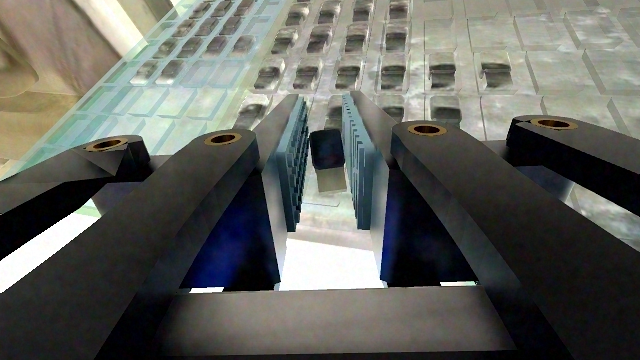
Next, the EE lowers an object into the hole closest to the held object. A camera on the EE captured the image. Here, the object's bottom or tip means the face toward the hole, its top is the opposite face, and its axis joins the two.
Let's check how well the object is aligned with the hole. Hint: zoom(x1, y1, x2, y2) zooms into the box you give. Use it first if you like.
zoom(290, 120, 400, 230)
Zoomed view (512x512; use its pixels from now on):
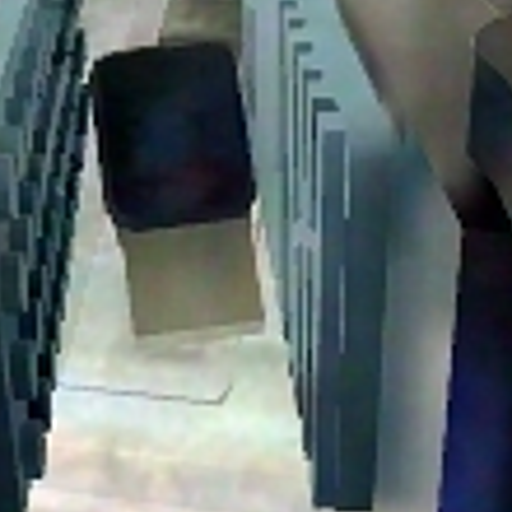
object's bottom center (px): [179, 205]
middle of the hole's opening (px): [162, 242]
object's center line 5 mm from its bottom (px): [178, 185]
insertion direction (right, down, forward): [0.16, 0.54, 0.83]
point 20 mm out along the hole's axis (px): [130, 115]
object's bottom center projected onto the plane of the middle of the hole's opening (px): [187, 239]
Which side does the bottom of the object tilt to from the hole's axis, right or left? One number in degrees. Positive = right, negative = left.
-3.1
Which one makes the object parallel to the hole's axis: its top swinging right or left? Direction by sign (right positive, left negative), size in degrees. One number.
-3.1
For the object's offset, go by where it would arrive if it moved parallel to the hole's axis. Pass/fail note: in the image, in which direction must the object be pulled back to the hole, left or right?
Left
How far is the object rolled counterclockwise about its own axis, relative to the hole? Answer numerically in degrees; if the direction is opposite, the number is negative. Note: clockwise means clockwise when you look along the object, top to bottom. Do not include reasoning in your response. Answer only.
17.3
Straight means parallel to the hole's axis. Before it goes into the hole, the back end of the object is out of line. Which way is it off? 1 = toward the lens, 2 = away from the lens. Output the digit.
1
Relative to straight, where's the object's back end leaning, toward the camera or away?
It's leaning toward the camera.
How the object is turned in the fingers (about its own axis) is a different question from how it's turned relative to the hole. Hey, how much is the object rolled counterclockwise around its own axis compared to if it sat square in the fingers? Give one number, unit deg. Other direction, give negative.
5.5
